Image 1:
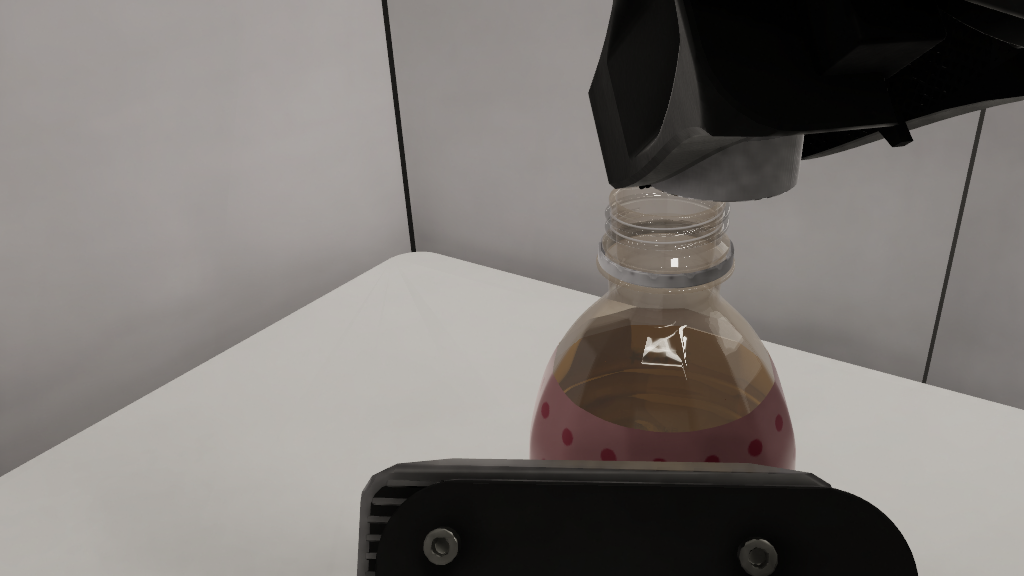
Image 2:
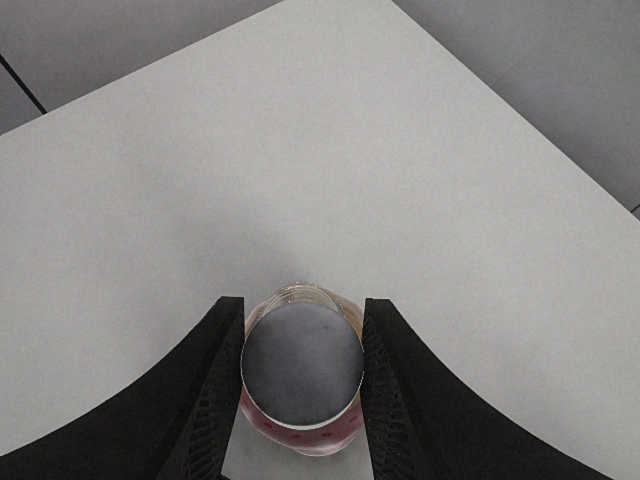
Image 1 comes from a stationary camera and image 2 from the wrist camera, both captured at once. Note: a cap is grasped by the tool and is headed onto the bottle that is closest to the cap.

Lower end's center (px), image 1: x=717, y=174
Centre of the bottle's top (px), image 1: x=666, y=194
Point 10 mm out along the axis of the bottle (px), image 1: x=667, y=150
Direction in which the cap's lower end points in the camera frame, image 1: [0.03, 0.89, 0.45]
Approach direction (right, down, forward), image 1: [0.05, 0.89, 0.46]
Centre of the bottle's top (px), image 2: x=300, y=319
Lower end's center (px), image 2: x=303, y=368
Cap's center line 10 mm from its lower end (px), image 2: x=302, y=361
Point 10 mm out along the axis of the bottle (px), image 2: x=298, y=309
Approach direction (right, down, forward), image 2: [0.02, 0.43, 0.90]
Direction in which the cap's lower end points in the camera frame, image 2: [-0.01, 0.44, 0.90]
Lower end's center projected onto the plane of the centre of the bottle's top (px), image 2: x=305, y=375
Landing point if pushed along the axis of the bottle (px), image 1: x=714, y=219
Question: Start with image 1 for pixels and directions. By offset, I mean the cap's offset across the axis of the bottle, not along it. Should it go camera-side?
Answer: No.
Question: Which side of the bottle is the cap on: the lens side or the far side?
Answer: the lens side
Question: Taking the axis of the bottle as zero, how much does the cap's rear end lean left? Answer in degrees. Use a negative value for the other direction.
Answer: -1
